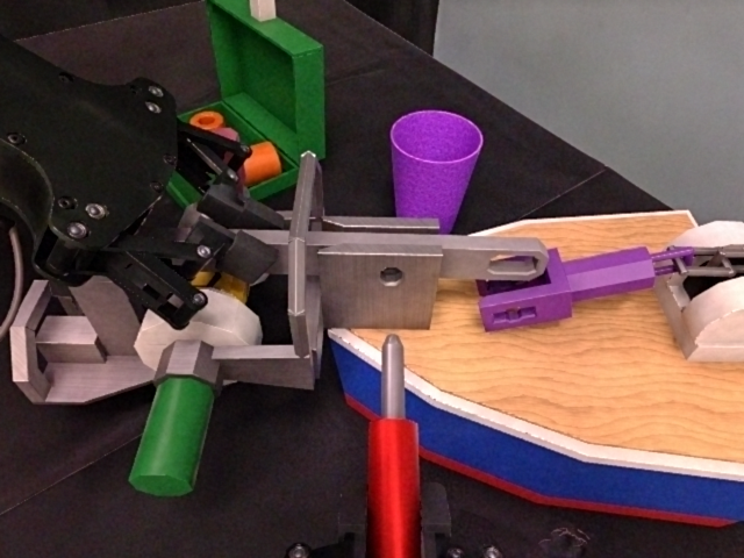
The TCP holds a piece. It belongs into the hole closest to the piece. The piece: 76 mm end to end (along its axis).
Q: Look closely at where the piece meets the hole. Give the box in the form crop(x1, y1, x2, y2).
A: crop(300, 220, 500, 420)
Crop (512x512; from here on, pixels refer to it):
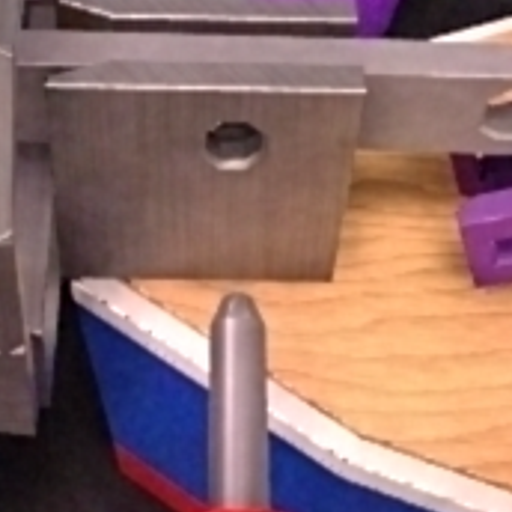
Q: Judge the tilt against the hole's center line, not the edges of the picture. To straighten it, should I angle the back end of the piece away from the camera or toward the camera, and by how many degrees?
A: Toward the camera, 9 degrees
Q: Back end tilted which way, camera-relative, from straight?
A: Away from the camera.
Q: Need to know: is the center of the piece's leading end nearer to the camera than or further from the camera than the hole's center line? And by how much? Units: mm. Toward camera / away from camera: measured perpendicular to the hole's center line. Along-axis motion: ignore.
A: nearer, 3.0 mm
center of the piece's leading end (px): [237, 297]
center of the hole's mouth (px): [234, 145]
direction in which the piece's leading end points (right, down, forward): [0.02, -0.85, 0.53]
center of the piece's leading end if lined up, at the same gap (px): [237, 309]
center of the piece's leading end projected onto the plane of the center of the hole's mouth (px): [234, 133]
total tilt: 9 deg
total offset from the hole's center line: 3.0 mm
